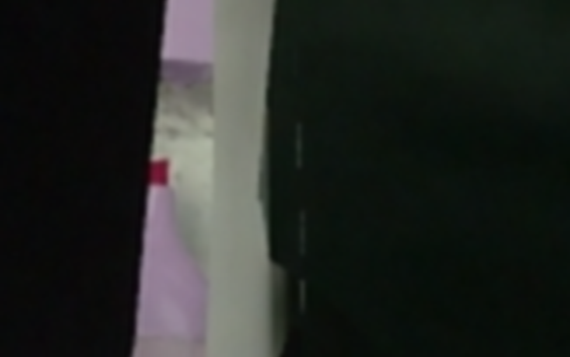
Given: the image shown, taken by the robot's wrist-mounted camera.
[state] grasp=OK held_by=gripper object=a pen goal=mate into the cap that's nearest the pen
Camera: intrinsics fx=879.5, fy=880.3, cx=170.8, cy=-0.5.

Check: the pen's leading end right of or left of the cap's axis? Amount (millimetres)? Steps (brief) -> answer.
Leading end at (158, 157), cap at (186, 71)
Gap along the axis ≈ 17.5 mm
Pushed straight in, it lands at (165, 66)
Its miss has a component of 21.5 px left
Scale that way ≈ 5.18 px/mm
Offset = 21.5 / 5.18 = 4.2 mm
Answer: 4.2 mm left
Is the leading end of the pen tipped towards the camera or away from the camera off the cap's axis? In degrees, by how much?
3 degrees away
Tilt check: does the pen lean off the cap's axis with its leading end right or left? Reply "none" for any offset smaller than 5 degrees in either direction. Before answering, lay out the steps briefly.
Leading end at (158, 157)
30 mm back along its center line: (146, 330)
If it were straight, that would be at (146, 330)
The difference has a component of 0.1 px right
At about 5.81 px/mm, that's 0.1 / 5.81 = 0.0 mm
Its tail end leans asin(0.0 / 30) = 0° that way
Answer: none
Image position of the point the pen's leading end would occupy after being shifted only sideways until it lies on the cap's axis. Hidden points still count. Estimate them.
(180, 161)
